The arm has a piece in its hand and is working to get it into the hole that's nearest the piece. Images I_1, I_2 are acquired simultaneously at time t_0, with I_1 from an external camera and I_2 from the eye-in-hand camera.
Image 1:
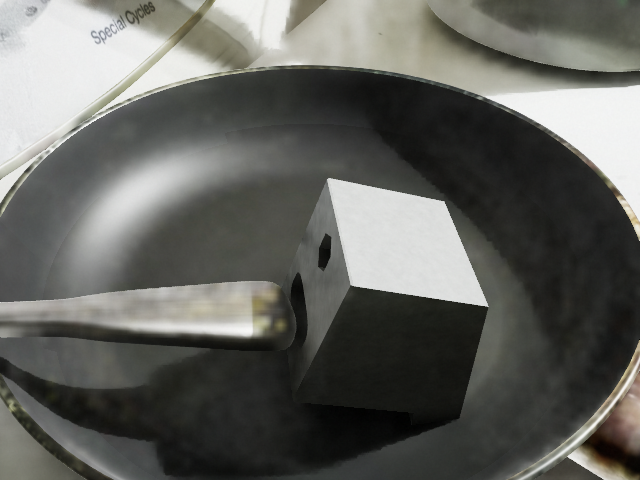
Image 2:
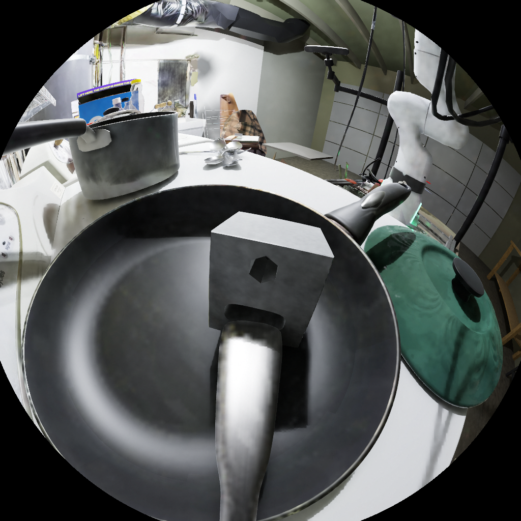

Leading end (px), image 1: (293, 314)
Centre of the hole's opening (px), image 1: (298, 309)
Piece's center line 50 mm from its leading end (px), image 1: (109, 318)
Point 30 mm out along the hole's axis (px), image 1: (192, 294)
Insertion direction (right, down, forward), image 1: [0.94, 0.16, 0.31]
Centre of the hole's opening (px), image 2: (254, 318)
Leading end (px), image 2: (253, 323)
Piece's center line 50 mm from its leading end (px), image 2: (242, 454)
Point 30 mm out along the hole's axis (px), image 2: (235, 383)
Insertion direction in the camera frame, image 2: [0.16, -0.42, 0.90]
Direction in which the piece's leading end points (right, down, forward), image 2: [0.03, -0.50, 0.87]
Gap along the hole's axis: 0.8 mm
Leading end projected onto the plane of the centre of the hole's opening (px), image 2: (253, 322)
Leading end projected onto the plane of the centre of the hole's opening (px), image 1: (296, 315)
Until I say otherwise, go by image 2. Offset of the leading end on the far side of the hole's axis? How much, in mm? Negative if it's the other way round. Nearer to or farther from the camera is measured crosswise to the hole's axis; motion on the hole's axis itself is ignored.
+2.3
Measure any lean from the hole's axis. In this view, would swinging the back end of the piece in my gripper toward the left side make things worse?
No
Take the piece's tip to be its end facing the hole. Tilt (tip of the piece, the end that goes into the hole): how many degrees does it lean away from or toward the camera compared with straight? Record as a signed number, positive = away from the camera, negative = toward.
-3.3°
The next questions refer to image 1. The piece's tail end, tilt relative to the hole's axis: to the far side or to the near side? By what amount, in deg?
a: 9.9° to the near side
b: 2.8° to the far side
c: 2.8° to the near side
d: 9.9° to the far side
c
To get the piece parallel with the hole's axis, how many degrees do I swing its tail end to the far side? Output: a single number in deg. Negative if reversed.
+2.8
